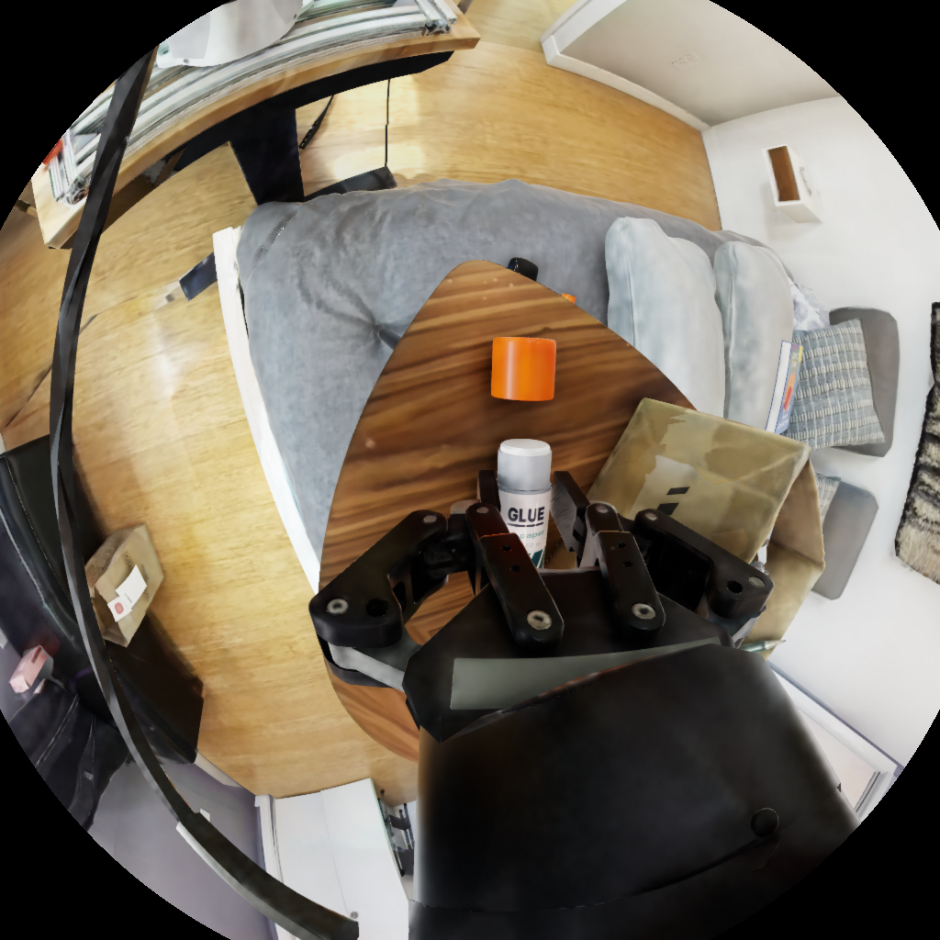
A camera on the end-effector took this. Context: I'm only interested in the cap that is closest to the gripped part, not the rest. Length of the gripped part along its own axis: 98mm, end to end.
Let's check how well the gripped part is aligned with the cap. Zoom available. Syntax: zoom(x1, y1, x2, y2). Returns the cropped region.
zoom(410, 340, 650, 580)
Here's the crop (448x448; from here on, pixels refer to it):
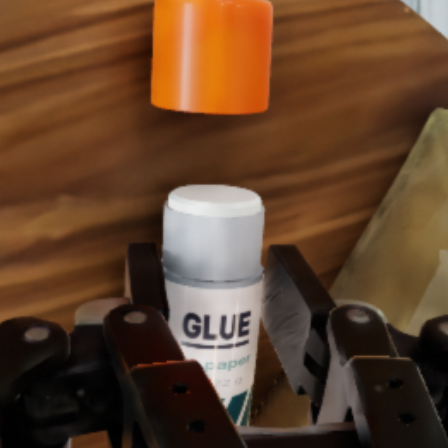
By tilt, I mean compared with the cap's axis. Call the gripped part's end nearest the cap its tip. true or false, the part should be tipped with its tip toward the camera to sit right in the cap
true
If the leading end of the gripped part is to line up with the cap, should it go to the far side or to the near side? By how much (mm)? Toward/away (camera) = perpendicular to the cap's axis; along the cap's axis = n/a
Can't tell exactly from this view: somewhere between 4.0 mm to the near side and 10.0 mm to the far side. A closer look or another angle would help.
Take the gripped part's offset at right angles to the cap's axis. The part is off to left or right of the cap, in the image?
Right
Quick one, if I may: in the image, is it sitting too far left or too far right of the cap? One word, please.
right
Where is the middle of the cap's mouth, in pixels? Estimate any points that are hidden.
(209, 105)
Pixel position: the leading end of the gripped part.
(215, 192)
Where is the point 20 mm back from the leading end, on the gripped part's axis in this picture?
(211, 271)
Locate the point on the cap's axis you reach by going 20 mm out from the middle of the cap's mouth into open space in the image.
(205, 188)
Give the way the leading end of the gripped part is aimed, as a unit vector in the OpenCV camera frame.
[0.01, -0.96, -0.29]
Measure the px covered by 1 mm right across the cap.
4.3
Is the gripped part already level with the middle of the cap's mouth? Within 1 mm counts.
No
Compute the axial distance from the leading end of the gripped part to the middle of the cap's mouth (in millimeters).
21.2
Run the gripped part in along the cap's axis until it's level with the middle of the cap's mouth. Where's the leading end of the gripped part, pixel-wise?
(219, 105)
